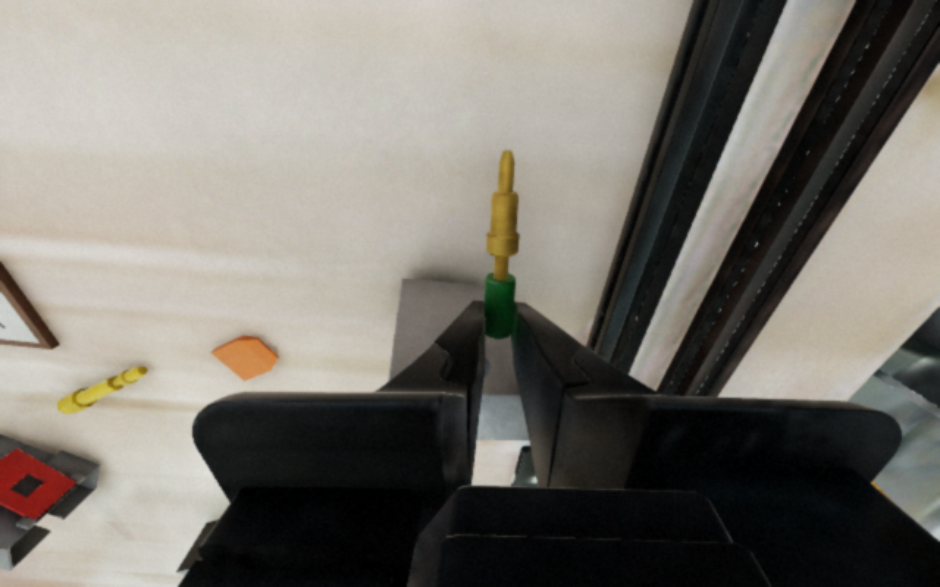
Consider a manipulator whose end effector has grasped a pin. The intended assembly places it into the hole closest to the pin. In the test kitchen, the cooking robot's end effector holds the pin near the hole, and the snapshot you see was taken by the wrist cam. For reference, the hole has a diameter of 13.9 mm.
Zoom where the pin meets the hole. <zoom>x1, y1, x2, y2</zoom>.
<zoom>400, 250, 630, 480</zoom>
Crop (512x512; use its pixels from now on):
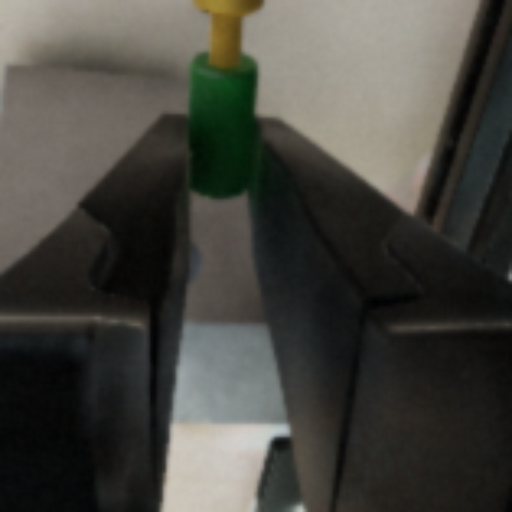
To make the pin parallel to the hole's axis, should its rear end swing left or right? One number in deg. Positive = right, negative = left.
10
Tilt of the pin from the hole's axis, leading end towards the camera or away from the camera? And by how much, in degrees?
Towards, 5°
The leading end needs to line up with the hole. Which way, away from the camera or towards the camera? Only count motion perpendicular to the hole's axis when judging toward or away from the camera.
Away
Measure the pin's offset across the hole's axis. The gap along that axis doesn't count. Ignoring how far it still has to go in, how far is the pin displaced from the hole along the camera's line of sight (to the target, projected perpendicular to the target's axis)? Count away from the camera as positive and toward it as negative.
-5 mm
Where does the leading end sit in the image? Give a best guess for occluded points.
(217, 183)
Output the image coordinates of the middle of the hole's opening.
(163, 256)
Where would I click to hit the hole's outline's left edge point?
(124, 245)
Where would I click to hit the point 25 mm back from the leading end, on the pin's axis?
(226, 27)
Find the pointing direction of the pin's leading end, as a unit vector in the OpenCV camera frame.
[-0.01, 0.90, 0.44]
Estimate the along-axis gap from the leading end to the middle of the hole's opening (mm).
22 mm
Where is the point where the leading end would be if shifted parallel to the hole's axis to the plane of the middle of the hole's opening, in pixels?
(188, 286)
